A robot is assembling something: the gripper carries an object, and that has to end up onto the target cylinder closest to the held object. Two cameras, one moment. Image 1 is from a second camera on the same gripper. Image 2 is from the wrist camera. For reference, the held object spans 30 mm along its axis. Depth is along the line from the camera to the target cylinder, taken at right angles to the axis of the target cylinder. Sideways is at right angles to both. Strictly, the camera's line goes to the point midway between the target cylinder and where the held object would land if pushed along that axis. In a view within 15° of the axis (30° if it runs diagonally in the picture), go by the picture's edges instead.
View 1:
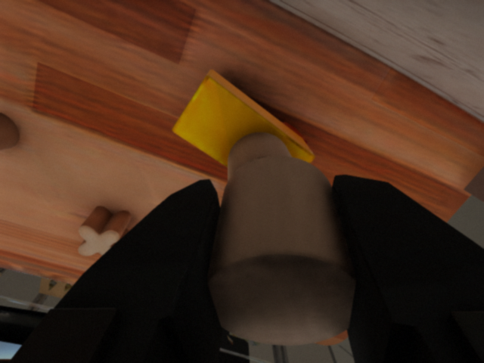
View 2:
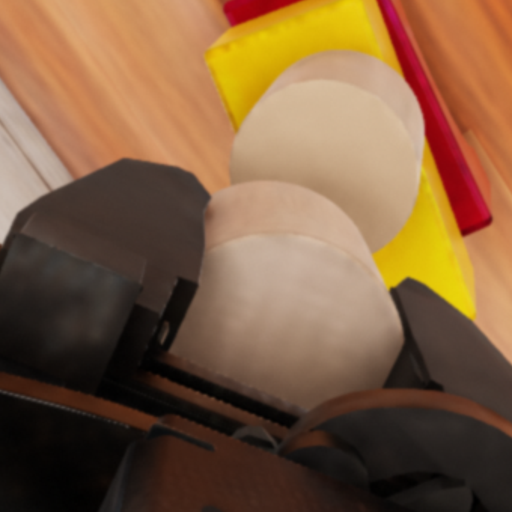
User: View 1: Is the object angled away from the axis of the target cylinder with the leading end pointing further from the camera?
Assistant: No
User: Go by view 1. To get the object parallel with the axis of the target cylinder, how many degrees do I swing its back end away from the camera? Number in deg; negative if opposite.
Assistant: -6
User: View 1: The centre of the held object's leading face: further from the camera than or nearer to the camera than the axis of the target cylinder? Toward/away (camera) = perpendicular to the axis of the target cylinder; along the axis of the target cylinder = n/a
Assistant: Nearer
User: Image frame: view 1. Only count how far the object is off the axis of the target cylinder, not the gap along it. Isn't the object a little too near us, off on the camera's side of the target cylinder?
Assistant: Yes
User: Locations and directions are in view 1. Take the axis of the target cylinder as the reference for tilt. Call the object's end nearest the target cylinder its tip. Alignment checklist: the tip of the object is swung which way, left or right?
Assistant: right
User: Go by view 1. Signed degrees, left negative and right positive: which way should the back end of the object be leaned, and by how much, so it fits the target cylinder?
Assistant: +9°
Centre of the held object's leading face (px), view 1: [277, 202]
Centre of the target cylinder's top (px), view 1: [266, 192]
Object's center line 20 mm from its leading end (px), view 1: [279, 262]
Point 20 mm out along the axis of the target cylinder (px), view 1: [274, 225]
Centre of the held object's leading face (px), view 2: [265, 287]
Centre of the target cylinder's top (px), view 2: [323, 175]
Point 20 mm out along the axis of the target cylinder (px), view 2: [308, 211]
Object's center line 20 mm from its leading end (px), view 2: [271, 334]
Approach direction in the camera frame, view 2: [0.08, -0.35, 0.93]
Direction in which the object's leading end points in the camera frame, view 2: [-0.10, -0.30, 0.95]
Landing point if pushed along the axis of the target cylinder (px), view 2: [288, 235]
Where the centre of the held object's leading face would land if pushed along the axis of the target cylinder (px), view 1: [266, 165]
